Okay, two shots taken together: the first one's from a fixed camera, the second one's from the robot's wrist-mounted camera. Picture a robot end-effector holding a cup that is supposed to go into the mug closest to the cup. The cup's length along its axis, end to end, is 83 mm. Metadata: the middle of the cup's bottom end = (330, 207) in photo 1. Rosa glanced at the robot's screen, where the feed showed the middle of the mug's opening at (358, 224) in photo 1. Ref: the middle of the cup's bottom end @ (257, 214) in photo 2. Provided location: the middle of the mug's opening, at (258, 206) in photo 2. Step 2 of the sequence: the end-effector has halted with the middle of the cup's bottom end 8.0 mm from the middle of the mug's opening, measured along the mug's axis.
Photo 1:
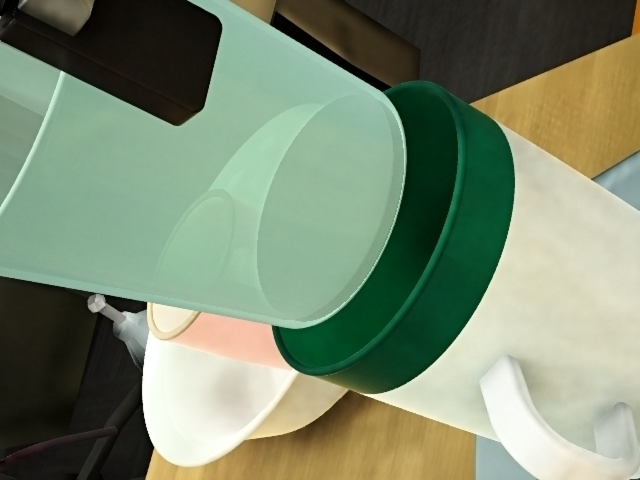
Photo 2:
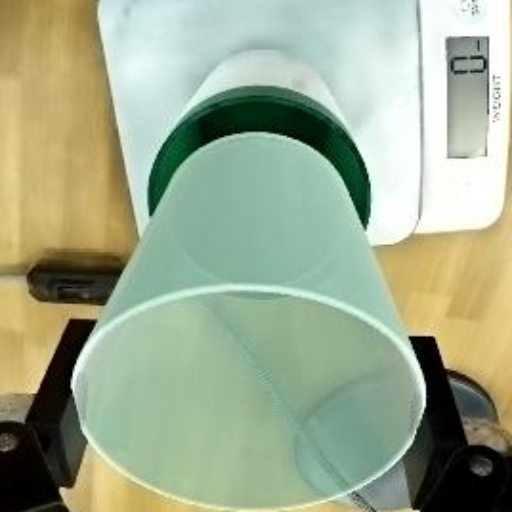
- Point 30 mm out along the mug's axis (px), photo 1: (251, 173)
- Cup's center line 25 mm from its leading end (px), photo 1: (239, 174)
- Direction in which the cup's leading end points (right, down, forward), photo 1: [0.81, 0.29, 0.51]
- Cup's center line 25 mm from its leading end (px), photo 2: (255, 262)
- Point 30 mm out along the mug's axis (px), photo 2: (255, 252)
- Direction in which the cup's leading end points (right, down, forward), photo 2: [0.13, -0.52, 0.85]
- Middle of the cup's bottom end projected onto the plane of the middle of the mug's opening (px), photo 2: (257, 203)
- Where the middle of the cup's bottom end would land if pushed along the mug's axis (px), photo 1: (357, 220)

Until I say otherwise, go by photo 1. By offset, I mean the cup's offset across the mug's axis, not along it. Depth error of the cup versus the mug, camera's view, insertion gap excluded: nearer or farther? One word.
farther

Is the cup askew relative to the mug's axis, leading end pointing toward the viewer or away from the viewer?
Away

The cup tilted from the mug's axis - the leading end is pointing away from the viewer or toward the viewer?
Away

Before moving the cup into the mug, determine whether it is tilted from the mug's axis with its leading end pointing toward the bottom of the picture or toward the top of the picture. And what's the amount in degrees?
Up, 5°

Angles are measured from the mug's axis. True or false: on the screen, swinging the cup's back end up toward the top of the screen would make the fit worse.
False
